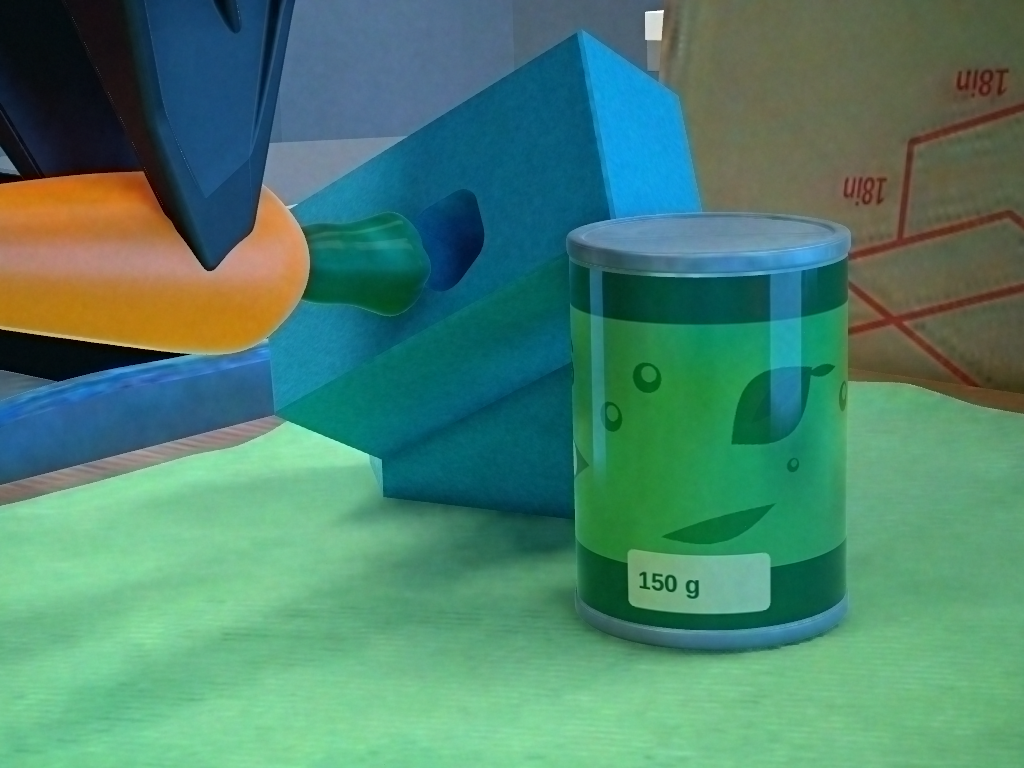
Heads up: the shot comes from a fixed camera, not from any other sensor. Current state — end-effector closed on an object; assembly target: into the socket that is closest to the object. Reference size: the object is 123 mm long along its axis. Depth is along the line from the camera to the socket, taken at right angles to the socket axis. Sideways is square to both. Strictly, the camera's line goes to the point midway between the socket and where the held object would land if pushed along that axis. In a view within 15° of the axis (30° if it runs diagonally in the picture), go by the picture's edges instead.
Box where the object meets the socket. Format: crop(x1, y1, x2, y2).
crop(90, 30, 530, 470)
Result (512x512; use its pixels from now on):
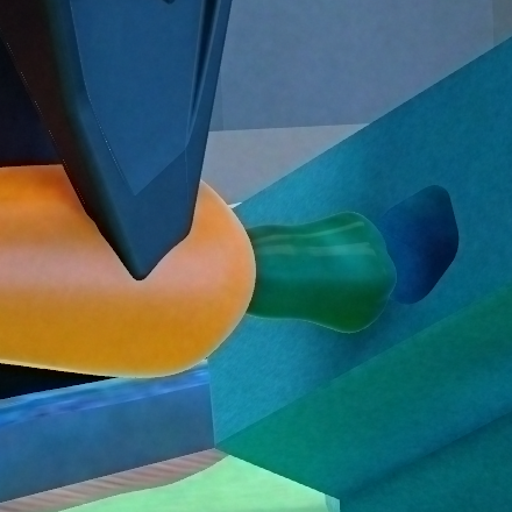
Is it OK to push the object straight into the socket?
No. Tilt the object's back end 17° up in the image and 8° farther from the camera, pivoting on its leading end. Move the object 6.7 mm up in the image. Then push it straight in.
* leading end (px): (373, 274)
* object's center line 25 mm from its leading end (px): (253, 269)
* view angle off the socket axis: 48°
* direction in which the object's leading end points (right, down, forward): [0.65, -0.01, 0.76]
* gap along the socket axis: 4.7 mm
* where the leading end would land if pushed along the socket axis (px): (394, 285)
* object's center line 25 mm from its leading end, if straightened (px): (257, 214)
